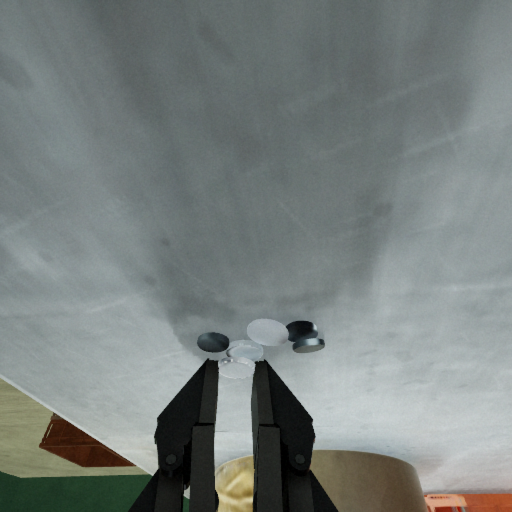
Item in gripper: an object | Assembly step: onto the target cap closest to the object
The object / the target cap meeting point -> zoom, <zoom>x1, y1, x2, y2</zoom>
<zoom>200, 310, 300, 410</zoom>
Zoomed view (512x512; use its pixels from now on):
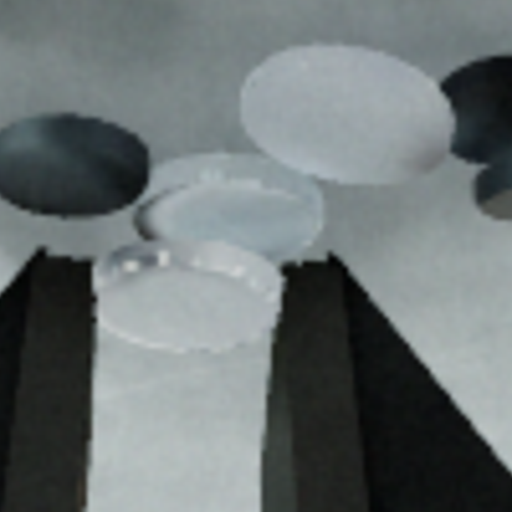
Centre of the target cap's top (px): [227, 227]
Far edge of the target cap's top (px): [224, 272]
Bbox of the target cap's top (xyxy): [129, 178, 323, 272]
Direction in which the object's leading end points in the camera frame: [0.03, -0.71, 0.70]
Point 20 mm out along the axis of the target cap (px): [219, 431]
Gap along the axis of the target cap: 5 mm
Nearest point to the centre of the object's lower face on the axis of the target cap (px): [225, 277]
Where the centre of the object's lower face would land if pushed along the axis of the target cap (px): [190, 234]
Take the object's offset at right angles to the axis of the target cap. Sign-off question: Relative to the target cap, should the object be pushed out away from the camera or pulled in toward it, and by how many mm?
In toward the camera, 2 mm
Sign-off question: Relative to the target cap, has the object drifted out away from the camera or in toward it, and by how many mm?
Out away from the camera, 2 mm
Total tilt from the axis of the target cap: 1 degree
